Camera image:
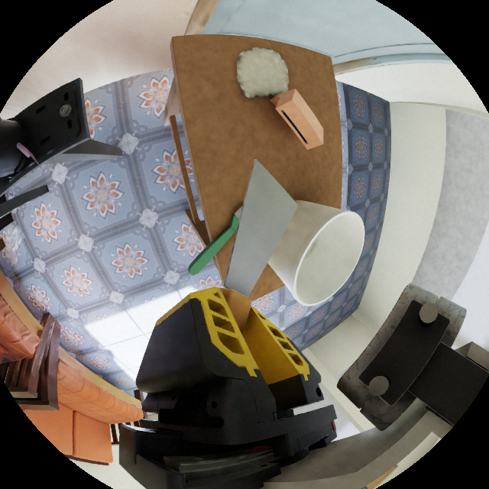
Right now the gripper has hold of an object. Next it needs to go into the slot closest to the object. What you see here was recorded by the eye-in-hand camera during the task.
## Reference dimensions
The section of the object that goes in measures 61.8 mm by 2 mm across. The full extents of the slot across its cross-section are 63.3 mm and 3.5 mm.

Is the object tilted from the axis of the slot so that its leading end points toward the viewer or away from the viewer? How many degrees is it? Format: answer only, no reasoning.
Away, 4.0°
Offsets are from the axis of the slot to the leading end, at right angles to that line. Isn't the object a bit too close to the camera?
Yes
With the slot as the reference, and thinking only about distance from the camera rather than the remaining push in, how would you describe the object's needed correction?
Further from the camera
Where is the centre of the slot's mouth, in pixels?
(295, 127)
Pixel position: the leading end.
(278, 183)
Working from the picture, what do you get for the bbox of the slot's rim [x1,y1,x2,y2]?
[282, 112, 306, 142]
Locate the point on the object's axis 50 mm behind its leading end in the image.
(261, 229)
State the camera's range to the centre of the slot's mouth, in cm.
31.8 cm
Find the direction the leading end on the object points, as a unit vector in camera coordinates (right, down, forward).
[0.35, -0.85, 0.40]
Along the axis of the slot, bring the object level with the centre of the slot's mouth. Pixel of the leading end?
(296, 106)
